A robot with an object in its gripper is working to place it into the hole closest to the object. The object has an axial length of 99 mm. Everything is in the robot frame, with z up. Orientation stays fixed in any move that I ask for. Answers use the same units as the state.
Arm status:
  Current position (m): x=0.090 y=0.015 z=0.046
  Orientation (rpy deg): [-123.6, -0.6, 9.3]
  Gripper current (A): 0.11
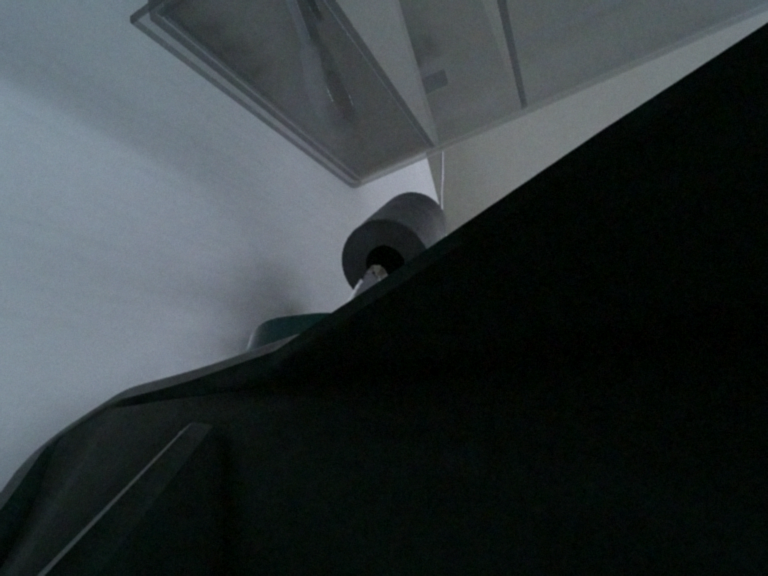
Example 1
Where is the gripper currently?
x=0.090 y=0.015 z=0.046
